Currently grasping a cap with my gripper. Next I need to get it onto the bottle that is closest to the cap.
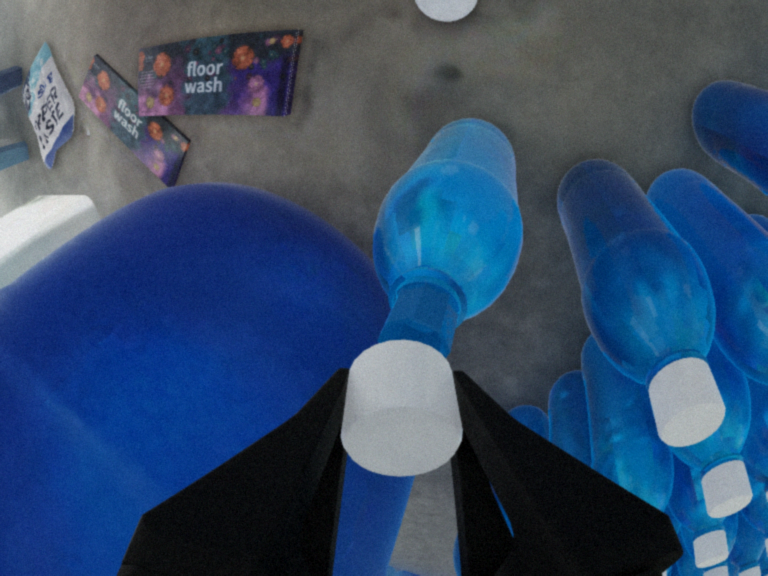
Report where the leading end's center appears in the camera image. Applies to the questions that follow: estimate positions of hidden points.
[400, 381]
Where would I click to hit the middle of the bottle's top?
[413, 346]
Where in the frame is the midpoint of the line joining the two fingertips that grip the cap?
[400, 385]
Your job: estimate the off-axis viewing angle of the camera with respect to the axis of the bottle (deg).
44
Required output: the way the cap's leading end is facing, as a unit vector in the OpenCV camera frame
[0.02, -0.48, 0.88]
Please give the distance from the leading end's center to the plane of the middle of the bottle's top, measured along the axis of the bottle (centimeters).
2.1
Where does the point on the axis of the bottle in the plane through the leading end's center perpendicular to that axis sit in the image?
[397, 391]
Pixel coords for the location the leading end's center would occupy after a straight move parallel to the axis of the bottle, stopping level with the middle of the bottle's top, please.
[415, 336]
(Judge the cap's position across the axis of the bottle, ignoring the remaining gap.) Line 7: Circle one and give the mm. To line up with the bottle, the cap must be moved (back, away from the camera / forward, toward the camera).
Back, away from the camera, 5 mm
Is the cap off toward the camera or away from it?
toward
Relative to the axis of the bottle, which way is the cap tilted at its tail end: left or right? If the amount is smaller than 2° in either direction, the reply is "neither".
right
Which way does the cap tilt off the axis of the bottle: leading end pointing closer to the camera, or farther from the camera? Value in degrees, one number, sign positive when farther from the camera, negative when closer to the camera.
+9
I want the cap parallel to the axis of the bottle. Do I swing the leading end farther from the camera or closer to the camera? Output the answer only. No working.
closer
